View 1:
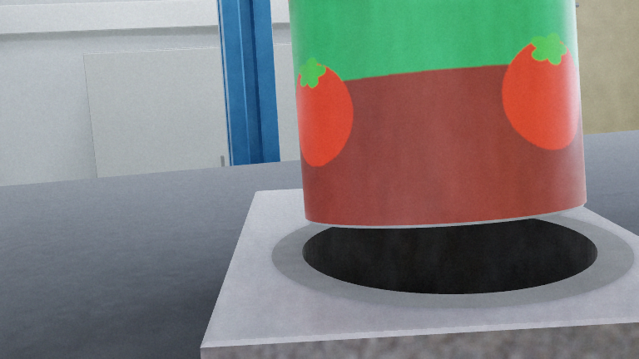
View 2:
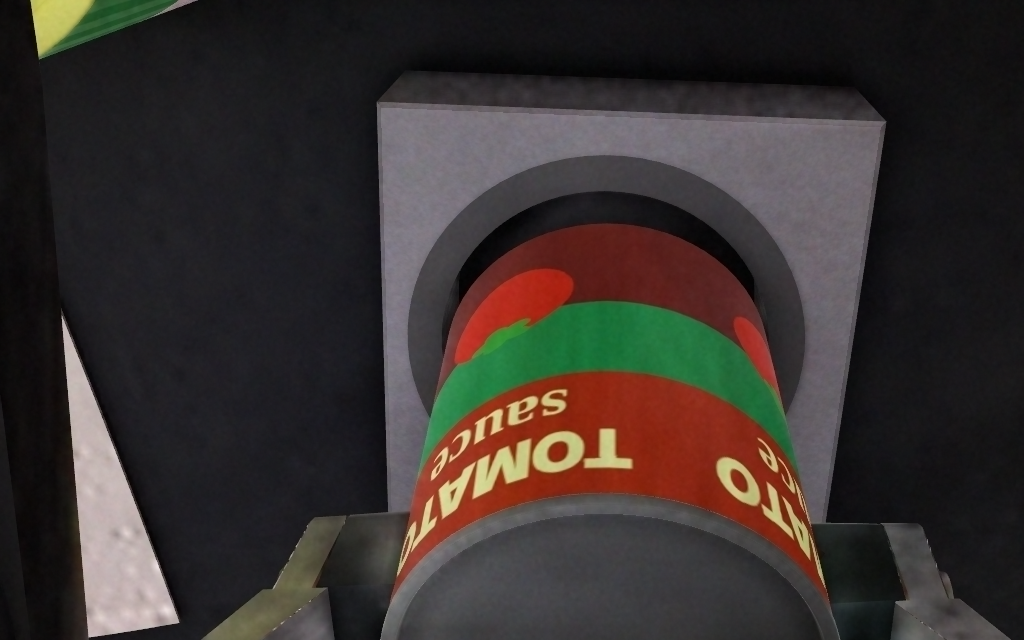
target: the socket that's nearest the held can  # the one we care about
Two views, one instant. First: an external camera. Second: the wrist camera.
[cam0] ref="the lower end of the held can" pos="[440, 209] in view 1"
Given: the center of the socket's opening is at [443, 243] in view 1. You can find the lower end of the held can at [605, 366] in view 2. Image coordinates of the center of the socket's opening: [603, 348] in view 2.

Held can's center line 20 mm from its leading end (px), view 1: [434, 123]
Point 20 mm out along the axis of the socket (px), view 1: [442, 160]
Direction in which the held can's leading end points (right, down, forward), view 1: [0.08, 1.00, 0.05]
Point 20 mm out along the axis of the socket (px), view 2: [601, 392]
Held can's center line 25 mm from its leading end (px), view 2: [605, 442]
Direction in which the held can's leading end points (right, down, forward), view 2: [0.07, -0.51, 0.86]
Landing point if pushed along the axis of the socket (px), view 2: [605, 348]
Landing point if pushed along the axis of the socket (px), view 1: [441, 244]
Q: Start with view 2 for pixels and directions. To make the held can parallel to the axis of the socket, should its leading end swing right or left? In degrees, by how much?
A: 1° right
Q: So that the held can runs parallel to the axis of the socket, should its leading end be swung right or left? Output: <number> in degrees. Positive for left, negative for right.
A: -1
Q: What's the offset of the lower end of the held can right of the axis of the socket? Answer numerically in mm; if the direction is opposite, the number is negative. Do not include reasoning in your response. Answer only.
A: 1
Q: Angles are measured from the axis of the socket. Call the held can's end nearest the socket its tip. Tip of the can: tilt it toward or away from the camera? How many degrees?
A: Away, 8°
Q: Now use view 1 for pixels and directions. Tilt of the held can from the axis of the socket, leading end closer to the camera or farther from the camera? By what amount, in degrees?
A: 7° closer
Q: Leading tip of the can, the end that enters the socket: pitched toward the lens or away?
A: Toward the lens
